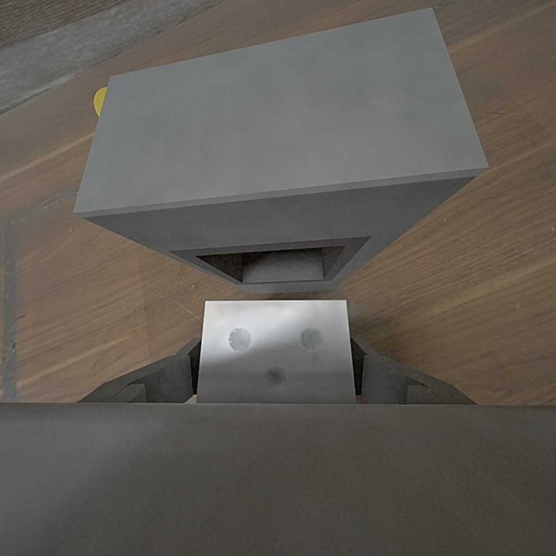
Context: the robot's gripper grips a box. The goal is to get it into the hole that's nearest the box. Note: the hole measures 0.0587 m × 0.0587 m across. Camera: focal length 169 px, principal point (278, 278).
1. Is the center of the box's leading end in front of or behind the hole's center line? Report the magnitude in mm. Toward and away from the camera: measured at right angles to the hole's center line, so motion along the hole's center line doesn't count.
0.1 mm behind
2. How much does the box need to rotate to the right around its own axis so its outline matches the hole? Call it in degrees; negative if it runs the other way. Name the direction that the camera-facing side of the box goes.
-6
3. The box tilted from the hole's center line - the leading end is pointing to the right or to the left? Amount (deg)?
1° right
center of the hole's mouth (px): (276, 270)
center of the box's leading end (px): (276, 305)
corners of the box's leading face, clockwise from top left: (204, 300), (346, 299), (316, 307), (238, 308)
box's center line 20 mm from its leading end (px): (276, 345)
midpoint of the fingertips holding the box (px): (277, 349)
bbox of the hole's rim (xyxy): [194, 245, 345, 283]
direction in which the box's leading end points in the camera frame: [0.00, -0.97, 0.23]
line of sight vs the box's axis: 86°
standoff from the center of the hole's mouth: 18.7 mm
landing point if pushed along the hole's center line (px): (276, 270)
